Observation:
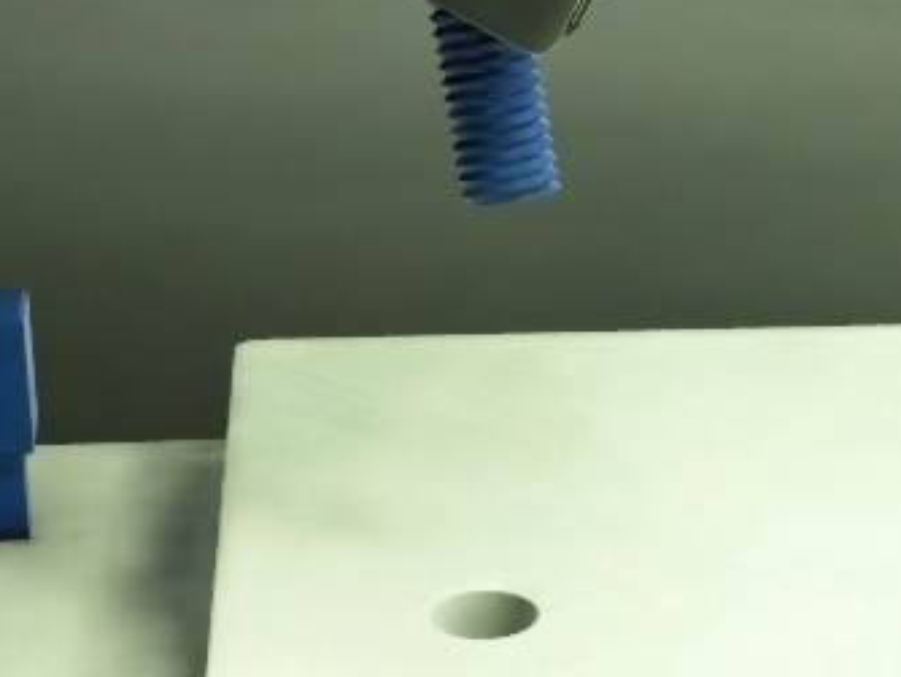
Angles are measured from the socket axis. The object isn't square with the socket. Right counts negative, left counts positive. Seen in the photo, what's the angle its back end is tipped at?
10°
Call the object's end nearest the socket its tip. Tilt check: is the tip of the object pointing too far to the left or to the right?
right
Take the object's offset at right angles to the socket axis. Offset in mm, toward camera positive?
-3 mm
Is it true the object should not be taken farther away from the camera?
Yes
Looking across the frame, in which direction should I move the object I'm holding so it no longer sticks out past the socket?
To the left.
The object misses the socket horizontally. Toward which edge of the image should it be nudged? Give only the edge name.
left
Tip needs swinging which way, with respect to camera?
Away from the camera.
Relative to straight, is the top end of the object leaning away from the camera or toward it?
It leans 4 degrees away from the camera.
